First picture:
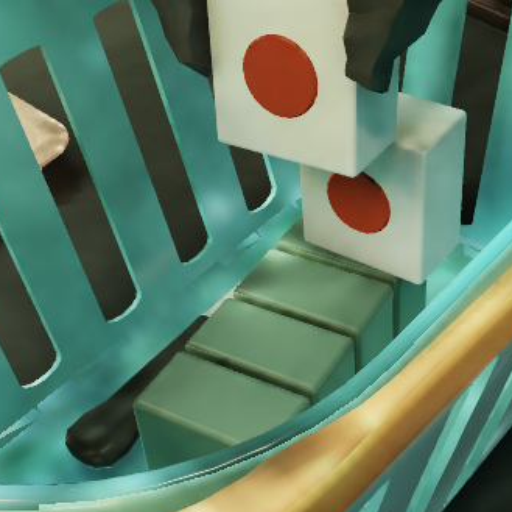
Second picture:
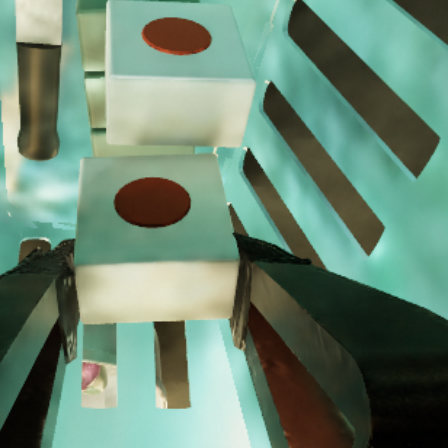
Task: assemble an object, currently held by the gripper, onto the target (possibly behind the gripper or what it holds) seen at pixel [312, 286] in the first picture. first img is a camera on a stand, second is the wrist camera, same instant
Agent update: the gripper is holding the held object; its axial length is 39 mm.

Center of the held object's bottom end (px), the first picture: (306, 141)
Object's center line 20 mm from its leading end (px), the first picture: (305, 56)
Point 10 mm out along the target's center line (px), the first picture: (310, 255)
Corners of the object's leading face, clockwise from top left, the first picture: (216, 143), (264, 106), (398, 139), (355, 180)
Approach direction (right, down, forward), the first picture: [0.07, 0.75, 0.66]
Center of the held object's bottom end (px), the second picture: (148, 184)
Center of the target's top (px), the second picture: (142, 102)
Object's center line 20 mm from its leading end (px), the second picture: (152, 235)
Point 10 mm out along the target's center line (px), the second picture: (143, 121)
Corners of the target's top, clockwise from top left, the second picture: (82, 78), (199, 71), (197, 124), (89, 130)
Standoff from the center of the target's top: 41 mm
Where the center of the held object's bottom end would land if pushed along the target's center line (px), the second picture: (141, 96)
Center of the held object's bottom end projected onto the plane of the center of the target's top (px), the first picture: (315, 281)

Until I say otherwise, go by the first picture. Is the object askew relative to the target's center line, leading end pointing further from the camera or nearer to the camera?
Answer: Nearer

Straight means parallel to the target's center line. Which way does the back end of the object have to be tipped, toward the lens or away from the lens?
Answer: Toward the lens

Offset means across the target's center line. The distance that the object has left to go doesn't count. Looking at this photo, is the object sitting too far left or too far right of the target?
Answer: It's sitting too far right.

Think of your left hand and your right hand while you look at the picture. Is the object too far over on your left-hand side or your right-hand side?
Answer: It's too far over on the right-hand side.

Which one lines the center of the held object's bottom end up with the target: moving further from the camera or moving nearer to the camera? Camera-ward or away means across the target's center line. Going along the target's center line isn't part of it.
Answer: Nearer

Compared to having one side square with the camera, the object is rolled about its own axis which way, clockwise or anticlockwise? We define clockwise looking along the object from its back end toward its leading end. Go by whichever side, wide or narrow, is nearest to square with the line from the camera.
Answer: Clockwise

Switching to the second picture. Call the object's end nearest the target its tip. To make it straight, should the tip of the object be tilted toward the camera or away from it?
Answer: The tip should be tilted 4° toward the camera.
